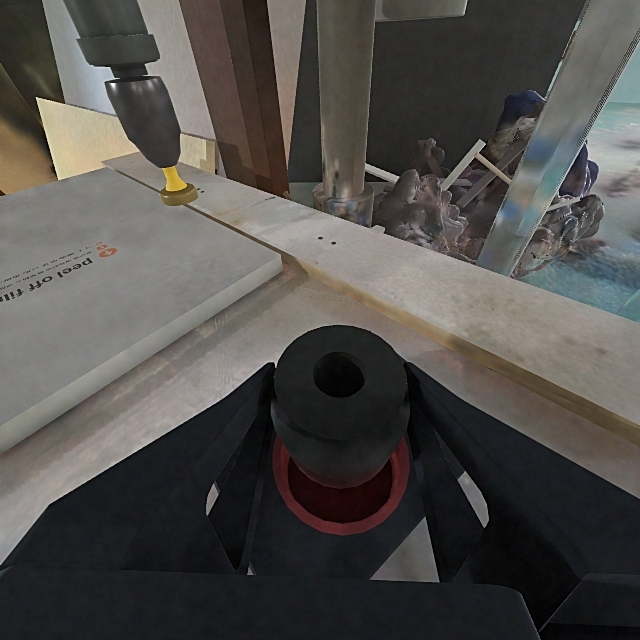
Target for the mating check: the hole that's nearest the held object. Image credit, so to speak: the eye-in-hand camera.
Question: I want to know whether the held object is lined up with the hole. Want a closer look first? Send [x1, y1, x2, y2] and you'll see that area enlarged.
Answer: [220, 330, 470, 580]
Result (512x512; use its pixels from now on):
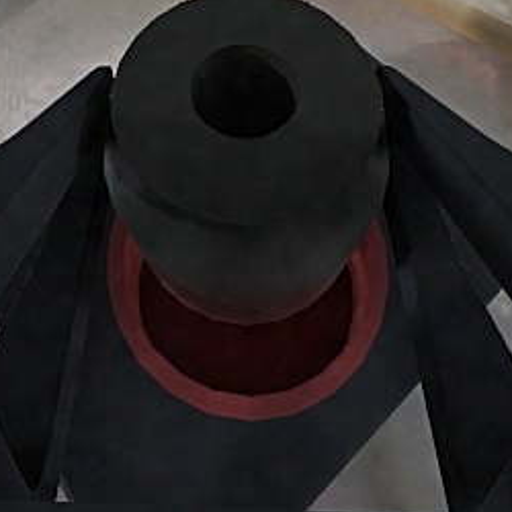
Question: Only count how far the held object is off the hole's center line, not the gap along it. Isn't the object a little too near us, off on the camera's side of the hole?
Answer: No
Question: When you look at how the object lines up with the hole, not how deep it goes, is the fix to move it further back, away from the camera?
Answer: No
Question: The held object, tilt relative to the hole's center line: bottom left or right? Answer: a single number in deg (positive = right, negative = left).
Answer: +0.1
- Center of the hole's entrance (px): (245, 246)
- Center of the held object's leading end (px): (243, 201)
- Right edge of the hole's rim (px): (370, 252)
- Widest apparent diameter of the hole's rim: 263 px
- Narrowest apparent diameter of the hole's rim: 245 px
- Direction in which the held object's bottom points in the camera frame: [0.05, 0.69, 0.72]
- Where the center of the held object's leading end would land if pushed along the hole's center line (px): (243, 203)
